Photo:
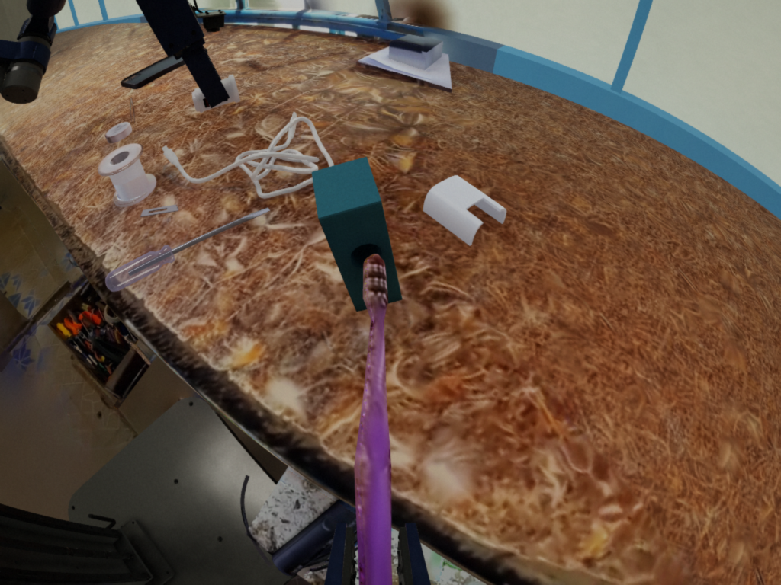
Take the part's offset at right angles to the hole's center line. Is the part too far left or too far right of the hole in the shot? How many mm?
Right, 4.5 mm
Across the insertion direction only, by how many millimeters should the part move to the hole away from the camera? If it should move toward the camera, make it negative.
+1.6 mm
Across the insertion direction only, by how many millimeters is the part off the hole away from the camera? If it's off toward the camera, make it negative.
-1.6 mm
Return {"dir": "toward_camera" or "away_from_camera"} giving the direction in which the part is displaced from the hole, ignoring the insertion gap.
{"dir": "toward_camera"}
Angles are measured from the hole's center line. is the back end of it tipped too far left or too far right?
left
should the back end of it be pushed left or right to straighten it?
right
